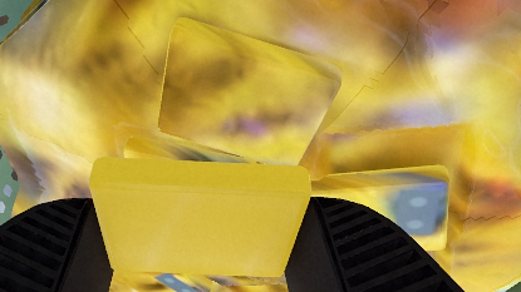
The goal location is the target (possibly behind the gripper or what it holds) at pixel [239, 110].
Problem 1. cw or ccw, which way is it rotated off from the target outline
ccw
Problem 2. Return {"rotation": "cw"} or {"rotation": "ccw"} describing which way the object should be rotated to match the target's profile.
{"rotation": "cw"}
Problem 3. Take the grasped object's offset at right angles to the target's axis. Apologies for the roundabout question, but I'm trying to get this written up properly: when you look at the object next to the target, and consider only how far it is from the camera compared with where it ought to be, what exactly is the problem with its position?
It's too far from the camera
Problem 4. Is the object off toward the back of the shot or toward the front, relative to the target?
Toward the back
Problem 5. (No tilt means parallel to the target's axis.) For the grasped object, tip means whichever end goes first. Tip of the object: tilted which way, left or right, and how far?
11° to the left
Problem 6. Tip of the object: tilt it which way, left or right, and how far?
11° to the right
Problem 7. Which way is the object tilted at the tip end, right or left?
Left
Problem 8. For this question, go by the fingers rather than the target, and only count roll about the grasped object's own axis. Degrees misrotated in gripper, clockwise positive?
+2°
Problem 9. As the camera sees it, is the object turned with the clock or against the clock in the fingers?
with
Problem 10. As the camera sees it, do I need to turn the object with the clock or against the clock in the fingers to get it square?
against
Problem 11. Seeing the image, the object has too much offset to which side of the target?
The left
